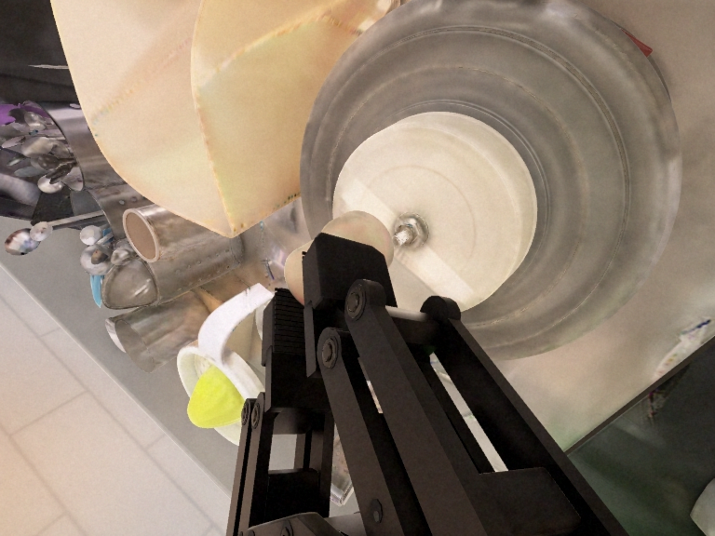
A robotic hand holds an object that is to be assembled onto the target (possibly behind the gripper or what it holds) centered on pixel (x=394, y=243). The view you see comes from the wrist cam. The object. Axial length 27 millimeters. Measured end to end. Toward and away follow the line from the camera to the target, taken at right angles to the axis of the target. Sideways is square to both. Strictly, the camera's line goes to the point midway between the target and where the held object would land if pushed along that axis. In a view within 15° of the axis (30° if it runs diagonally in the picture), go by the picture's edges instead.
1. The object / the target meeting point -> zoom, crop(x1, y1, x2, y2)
crop(330, 170, 460, 300)
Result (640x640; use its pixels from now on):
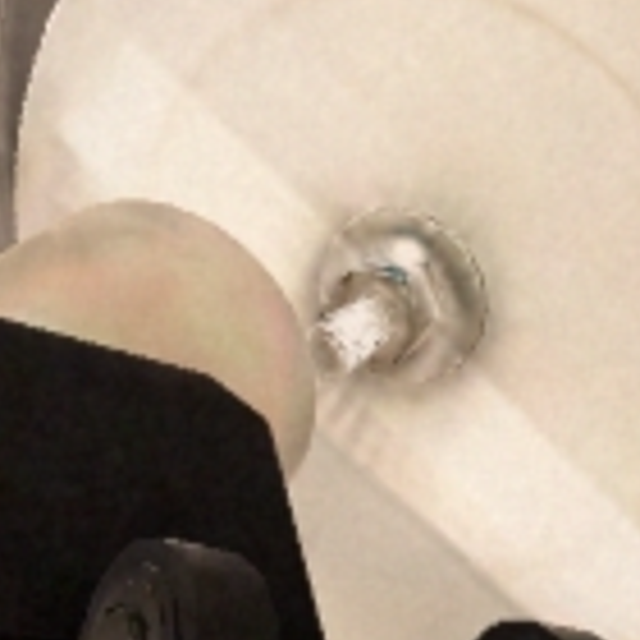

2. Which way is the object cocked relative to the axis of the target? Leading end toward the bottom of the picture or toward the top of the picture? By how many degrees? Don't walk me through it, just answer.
1.8° up

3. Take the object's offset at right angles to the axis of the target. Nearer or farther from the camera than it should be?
nearer

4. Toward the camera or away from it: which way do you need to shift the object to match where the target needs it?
Away
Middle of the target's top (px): (318, 360)
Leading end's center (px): (160, 368)
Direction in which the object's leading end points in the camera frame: [0.50, -0.41, 0.76]
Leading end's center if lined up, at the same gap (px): (122, 507)
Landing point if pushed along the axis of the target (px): (359, 237)
